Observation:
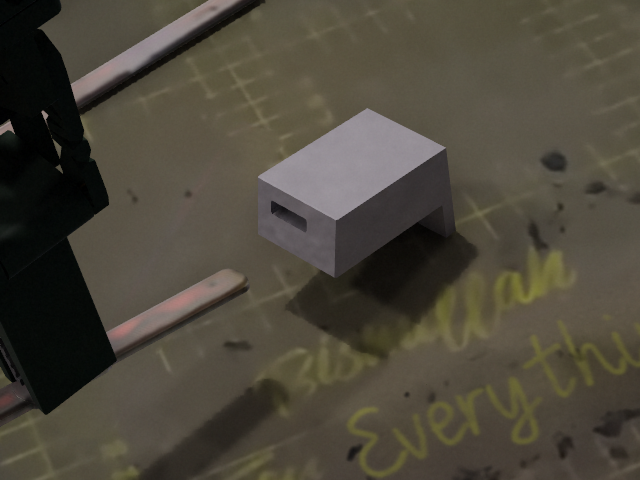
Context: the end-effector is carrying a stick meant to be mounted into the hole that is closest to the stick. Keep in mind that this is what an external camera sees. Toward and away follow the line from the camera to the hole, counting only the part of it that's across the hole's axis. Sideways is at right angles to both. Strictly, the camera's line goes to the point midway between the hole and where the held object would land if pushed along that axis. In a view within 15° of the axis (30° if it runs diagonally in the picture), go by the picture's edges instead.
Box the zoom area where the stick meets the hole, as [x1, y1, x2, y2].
[150, 150, 400, 400]
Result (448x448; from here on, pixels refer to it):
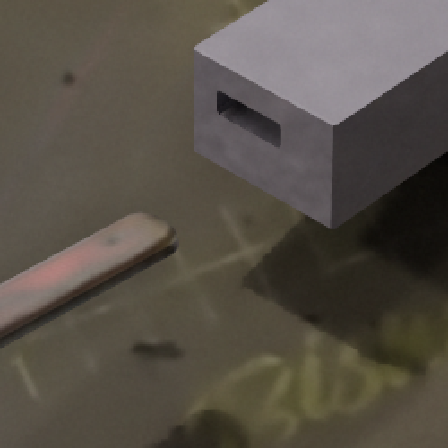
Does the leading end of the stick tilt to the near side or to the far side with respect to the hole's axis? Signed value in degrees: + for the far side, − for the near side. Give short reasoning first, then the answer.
Leading end at x=167, y=225
20 mm back along its center line: x=61, y=282
If it were straight, that would be at x=75, y=286
The difference has a component of 10.4 px to the far side
At about 3.6 px/mm, that's 10.4 / 3.6 = 2.9 mm
Its tail end leans asin(2.9 / 20) = 8° that way, so its leading end points to the near side
Final answer: -8
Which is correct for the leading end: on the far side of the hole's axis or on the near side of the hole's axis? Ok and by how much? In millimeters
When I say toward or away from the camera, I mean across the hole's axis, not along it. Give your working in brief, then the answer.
Leading end at x=167, y=225, hole at x=248, y=119
Gap along the axis ≈ 21.7 mm
Pushed straight in, it lands at x=263, y=162
Its miss has a component of 10.7 px to the far side
Scale that way ≈ 3.79 px/mm
Offset = 10.7 / 3.79 = 2.8 mm
Final answer: Far side, 2.8 mm
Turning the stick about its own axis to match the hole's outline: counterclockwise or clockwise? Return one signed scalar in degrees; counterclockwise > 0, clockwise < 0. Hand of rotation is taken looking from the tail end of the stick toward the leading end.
-5
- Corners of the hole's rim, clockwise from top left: x=216, y=89, x=280, y=124, x=280, y=149, x=216, y=113
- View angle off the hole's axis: 54°
